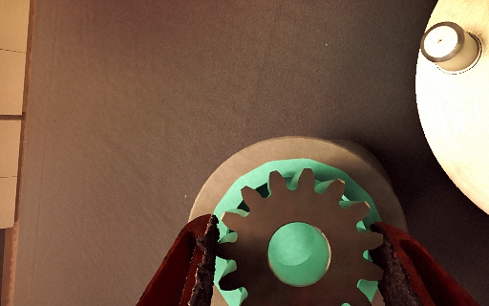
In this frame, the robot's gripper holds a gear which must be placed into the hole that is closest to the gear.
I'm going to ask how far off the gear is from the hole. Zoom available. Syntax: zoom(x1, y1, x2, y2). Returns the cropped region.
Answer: zoom(170, 46, 430, 306)
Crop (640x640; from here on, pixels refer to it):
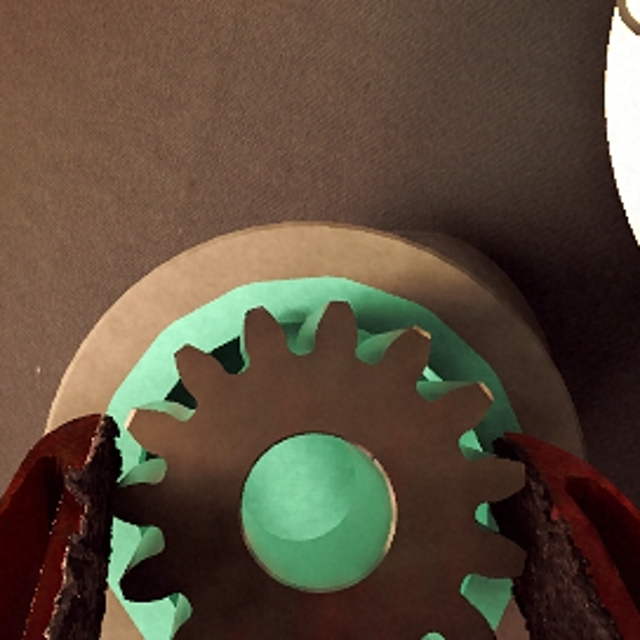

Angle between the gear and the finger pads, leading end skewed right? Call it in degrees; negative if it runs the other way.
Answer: 0
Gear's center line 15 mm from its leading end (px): [307, 496]

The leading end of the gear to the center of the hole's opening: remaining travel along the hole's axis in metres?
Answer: Hard to tell from nearly end-on: about 0.0030 to 0.0160 m. A side view would help.
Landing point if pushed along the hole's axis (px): [293, 468]

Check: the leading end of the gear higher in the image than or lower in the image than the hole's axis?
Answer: Higher

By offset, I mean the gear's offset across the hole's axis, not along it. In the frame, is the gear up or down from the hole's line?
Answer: It's up from the line in the frame.
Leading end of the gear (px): [296, 479]
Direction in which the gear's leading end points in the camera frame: [0.05, 0.13, 0.99]
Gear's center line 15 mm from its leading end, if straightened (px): [306, 510]

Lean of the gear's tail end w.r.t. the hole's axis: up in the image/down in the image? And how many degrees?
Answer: 6 degrees up

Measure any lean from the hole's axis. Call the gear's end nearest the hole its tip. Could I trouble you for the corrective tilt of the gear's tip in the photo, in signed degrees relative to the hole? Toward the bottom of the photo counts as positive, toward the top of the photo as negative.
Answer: -6°
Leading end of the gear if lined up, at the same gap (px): [314, 509]

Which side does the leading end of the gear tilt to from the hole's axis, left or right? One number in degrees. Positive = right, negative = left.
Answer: 0
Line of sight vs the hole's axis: 15 degrees
